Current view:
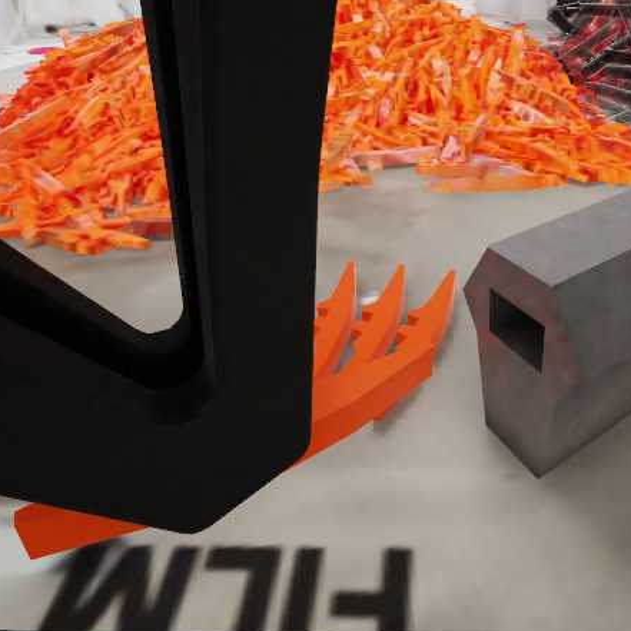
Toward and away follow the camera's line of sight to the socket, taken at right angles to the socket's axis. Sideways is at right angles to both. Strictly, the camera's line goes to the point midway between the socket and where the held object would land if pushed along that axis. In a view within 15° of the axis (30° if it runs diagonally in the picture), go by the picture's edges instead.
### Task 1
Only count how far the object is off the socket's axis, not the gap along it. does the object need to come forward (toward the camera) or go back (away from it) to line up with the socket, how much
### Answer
back, 1.3 mm

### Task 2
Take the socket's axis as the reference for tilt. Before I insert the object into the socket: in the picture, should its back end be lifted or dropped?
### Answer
Dropped

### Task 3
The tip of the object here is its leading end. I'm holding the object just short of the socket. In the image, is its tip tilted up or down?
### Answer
Down

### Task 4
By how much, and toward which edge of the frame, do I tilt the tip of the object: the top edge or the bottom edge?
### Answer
3° toward the top edge

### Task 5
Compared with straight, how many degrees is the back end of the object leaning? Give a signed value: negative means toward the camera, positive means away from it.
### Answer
-3°

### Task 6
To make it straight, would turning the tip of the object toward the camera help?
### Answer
Yes

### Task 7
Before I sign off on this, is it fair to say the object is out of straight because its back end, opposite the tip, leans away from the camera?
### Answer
No

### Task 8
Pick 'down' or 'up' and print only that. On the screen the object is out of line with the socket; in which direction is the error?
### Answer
up

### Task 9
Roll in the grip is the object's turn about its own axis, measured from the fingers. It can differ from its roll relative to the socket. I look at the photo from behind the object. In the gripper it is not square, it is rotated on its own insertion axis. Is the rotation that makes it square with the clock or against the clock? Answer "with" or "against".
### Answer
against

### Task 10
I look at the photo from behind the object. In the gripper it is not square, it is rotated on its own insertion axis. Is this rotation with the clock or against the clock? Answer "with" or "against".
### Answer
with
